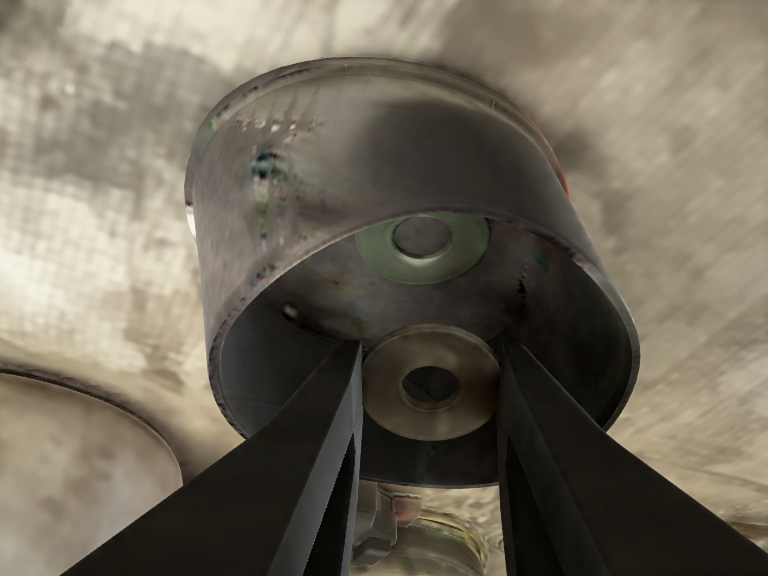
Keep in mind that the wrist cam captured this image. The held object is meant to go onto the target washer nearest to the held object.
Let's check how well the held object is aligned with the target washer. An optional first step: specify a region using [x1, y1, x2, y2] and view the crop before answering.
[270, 20, 700, 450]
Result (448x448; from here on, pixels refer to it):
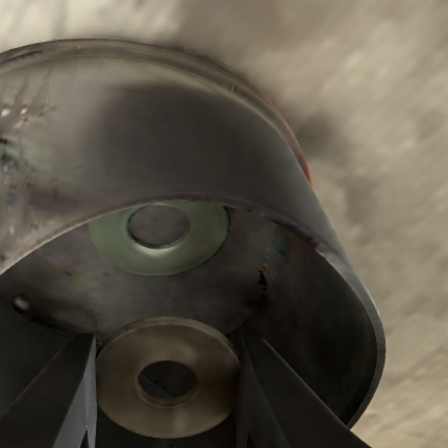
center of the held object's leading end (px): [166, 375]
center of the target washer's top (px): [159, 228]
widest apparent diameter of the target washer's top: 143 px
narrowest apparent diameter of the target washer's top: 105 px
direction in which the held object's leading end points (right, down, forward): [0.05, -0.56, 0.83]
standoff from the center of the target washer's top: 33 mm
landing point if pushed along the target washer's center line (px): [161, 228]
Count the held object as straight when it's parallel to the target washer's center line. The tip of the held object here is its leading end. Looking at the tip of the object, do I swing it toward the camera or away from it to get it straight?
Toward
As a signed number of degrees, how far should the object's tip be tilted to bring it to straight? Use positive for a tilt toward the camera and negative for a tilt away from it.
+13.1°
